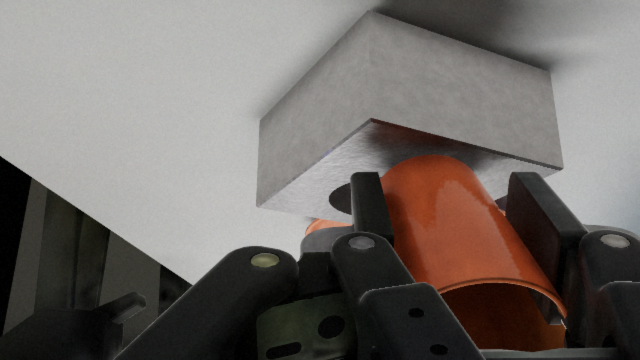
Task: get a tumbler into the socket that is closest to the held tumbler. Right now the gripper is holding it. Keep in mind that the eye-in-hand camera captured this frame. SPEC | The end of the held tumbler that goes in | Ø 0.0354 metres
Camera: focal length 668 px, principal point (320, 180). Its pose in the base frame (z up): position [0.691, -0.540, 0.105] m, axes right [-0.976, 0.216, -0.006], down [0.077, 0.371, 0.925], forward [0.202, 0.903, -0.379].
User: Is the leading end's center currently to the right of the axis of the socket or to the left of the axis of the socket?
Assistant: right

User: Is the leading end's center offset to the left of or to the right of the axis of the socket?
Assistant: right

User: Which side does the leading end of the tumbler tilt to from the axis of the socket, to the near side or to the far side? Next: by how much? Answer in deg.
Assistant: 31.9° to the far side

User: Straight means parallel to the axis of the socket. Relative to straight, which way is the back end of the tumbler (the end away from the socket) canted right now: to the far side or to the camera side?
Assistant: Camera side

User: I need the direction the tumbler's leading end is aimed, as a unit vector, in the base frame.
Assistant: [0.19, 0.51, -0.84]

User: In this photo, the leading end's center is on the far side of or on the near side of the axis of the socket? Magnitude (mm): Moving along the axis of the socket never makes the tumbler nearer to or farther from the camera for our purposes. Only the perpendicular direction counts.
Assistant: 23.1 mm to the near side

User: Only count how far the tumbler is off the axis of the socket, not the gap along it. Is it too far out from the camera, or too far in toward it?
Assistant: Too far in toward the camera, 23.1 mm.

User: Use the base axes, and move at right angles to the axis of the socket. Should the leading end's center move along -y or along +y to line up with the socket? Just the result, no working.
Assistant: +y

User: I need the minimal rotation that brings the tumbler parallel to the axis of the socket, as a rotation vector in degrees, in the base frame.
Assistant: [-31, 12, 0]

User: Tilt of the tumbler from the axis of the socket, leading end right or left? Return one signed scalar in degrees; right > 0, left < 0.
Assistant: -8.7

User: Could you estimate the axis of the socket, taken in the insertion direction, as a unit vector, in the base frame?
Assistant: [0.00, 0.00, -1.00]
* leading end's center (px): (424, 199)
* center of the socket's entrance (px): (387, 199)
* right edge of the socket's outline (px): (447, 196)
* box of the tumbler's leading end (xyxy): [369, 153, 479, 242]
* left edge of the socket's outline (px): (328, 201)
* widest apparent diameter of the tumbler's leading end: 113 px
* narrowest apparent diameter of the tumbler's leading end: 87 px
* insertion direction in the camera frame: [0.01, -0.93, 0.38]
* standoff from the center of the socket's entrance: 9.2 mm
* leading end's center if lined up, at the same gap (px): (388, 227)
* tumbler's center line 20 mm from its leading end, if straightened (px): (428, 271)
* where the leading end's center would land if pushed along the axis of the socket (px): (422, 168)
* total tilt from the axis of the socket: 32.9°
